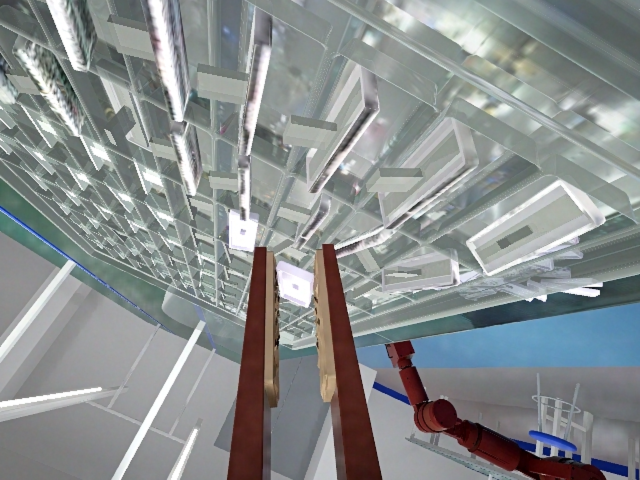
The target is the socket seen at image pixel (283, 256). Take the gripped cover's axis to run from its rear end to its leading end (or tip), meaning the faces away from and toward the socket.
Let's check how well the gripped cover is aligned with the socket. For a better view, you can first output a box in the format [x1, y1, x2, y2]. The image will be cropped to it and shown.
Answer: [230, 50, 530, 350]
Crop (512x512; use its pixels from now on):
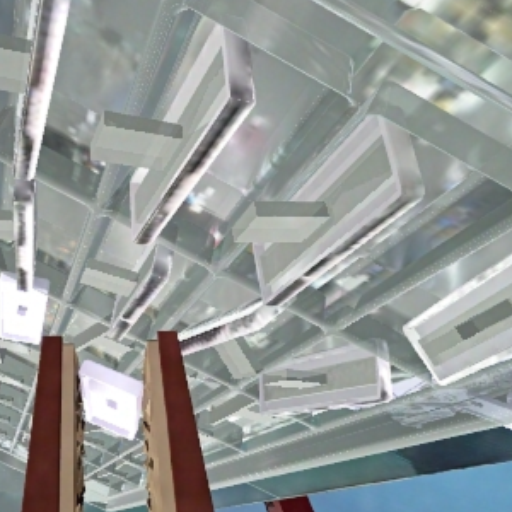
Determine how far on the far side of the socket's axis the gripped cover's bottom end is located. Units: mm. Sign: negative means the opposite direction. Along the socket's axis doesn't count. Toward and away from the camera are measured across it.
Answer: -31.3
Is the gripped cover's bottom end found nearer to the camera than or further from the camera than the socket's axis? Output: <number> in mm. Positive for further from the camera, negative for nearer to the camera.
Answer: -31.3
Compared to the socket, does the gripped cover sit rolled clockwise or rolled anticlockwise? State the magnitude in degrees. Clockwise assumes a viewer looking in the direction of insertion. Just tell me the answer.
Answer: anticlockwise, 12 deg
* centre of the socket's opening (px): (91, 351)
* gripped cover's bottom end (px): (114, 397)
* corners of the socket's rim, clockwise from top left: (66, 306), (146, 346), (111, 387), (47, 355)
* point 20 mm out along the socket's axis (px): (59, 418)
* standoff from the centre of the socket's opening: 18.0 mm
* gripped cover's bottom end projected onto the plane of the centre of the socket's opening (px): (147, 325)
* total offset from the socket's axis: 32.7 mm
